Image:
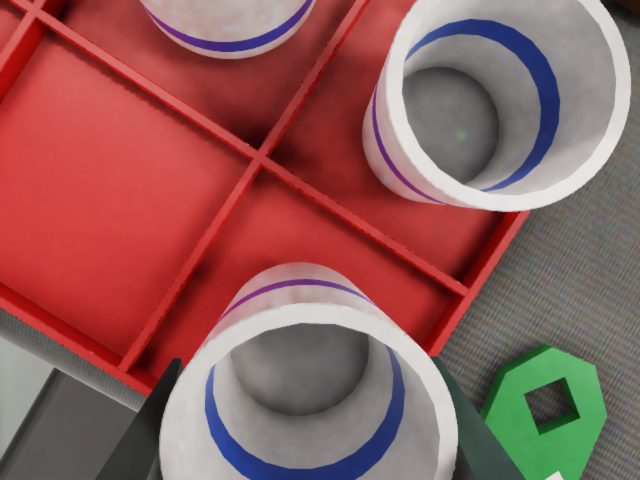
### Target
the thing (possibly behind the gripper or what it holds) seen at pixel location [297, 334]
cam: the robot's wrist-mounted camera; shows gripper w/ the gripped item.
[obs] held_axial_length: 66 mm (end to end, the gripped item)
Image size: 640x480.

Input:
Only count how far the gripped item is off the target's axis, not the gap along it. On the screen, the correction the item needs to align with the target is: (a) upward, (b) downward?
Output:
(b) downward
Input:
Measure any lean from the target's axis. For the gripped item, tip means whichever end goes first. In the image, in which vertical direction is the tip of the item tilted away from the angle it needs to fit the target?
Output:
Up
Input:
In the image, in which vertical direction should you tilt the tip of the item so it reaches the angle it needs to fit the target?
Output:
Down
